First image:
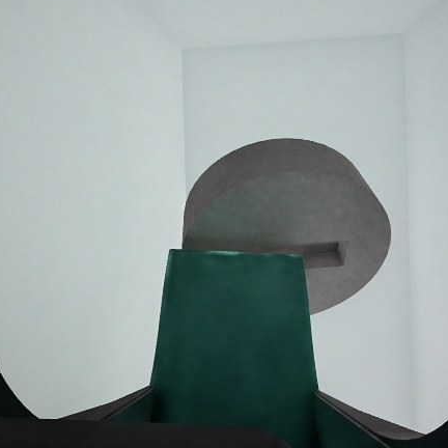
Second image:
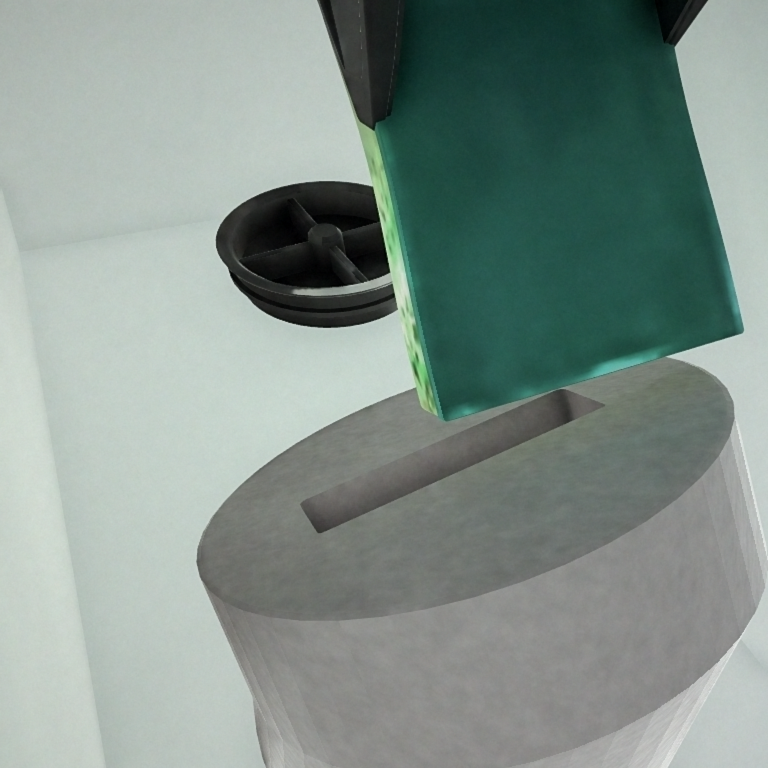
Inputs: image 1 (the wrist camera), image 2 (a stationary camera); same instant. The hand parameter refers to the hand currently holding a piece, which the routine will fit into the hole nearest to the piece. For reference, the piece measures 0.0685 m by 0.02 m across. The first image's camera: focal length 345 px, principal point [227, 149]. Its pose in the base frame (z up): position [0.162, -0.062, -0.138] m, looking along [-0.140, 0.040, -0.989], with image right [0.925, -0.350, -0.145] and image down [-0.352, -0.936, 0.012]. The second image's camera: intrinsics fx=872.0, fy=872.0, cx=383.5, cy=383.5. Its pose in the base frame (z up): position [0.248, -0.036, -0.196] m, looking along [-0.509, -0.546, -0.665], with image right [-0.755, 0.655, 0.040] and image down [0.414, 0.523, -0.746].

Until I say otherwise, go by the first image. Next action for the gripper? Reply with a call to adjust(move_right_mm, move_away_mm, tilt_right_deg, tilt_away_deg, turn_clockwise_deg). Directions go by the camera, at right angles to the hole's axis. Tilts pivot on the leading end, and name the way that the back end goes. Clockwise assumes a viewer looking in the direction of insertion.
adjust(28.4, 15.4, 7, -6, -4)
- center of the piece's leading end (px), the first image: [235, 262]
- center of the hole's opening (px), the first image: [286, 258]
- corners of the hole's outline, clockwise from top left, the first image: [225, 250], [348, 240], [344, 265], [227, 275]
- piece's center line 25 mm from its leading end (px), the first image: [234, 308]
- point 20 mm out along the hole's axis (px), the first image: [294, 288]
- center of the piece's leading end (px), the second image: [580, 374]
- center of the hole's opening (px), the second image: [450, 454]
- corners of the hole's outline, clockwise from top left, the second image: [298, 502], [561, 387], [607, 405], [318, 534]
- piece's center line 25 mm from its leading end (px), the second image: [553, 261]
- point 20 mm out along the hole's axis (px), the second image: [423, 373]
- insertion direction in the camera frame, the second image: [0.32, 0.91, 0.27]
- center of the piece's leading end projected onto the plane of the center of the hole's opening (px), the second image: [591, 413]
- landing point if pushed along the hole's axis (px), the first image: [233, 248]
